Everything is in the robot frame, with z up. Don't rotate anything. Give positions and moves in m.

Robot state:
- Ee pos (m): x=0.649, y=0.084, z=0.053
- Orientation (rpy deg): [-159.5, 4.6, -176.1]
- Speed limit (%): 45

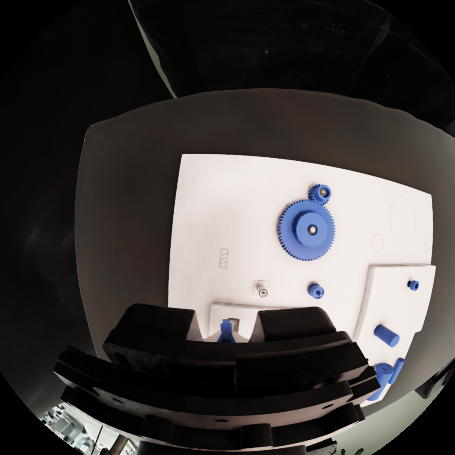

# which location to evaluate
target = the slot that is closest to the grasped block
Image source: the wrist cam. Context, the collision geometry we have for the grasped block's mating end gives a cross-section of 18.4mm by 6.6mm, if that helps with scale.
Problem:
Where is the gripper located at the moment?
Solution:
x=0.649, y=0.084, z=0.053

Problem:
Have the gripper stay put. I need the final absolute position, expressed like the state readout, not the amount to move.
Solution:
x=0.649, y=0.084, z=0.053
